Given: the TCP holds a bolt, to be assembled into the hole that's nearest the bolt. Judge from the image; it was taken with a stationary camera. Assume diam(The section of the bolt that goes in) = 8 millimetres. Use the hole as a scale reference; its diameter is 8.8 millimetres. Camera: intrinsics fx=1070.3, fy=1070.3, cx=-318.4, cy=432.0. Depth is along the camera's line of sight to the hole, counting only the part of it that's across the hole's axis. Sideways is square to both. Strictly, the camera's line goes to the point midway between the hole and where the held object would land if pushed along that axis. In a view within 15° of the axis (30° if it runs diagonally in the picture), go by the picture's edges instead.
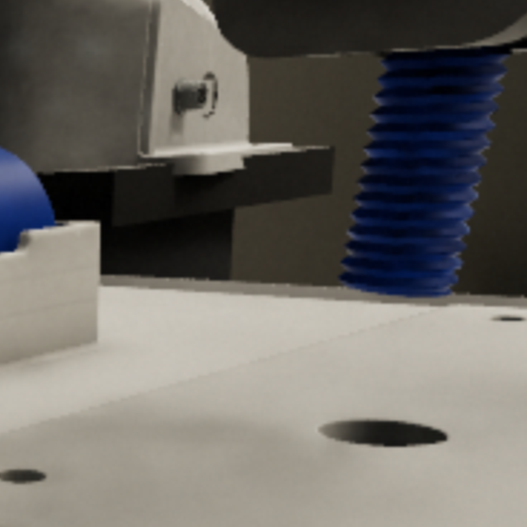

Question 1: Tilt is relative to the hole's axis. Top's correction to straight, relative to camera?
3° away from the camera.

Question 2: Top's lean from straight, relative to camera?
3° toward the camera.

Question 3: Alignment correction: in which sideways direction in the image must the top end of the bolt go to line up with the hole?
Left

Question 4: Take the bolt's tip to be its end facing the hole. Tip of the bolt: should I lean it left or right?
Right.
